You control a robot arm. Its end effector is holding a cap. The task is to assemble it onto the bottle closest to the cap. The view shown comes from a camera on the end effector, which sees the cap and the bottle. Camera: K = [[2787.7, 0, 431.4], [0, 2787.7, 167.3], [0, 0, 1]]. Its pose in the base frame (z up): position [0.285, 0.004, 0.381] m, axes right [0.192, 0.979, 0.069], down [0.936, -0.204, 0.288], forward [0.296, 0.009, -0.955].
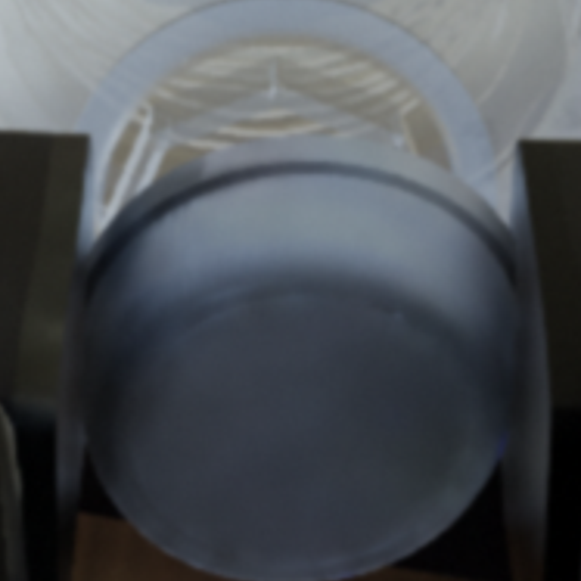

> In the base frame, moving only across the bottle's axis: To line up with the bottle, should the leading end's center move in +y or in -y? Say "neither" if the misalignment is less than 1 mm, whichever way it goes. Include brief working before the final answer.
Move right ≈ -1.5 mm, along [0.15, 0.99, 0.00]
Move away from the camera ≈ -0.2 mm, along [0.99, -0.15, 0.00]
y: -1.5 × 0.99 + -0.2 × -0.15 = -1.5 mm
So: -y
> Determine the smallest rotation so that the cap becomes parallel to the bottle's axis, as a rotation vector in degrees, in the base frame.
[-4, -15, 0]
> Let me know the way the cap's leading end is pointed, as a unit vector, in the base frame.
[-0.26, 0.08, -0.96]
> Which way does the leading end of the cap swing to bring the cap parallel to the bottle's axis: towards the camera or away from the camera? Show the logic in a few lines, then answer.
If it were straight, the cap would be seen about 20° from end-on
It's seen about 35° from end-on
Its tail end leans 35 - 20 = 15° away from the camera, so its leading end points towards the camera
So: away
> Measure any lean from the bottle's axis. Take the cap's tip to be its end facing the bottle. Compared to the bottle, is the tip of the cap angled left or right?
Right.
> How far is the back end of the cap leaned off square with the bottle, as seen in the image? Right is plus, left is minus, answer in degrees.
-2°
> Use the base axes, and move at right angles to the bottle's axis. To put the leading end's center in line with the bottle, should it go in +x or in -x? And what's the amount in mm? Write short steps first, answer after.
Move right ≈ -1.5 mm, along [0.15, 0.99, 0.00]
Move away from the camera ≈ -0.2 mm, along [0.99, -0.15, 0.00]
x: -1.5 × 0.15 + -0.2 × 0.99 = -0.4 mm
So: -x, 0.4 mm
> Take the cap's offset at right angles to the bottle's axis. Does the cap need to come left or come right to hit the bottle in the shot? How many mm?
Left, 1.5 mm
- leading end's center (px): (302, 317)
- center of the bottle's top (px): (275, 257)
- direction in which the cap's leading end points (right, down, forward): [-0.04, -0.53, 0.84]
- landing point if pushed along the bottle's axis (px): (298, 259)
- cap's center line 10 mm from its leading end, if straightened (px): (306, 373)
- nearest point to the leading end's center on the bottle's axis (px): (278, 316)
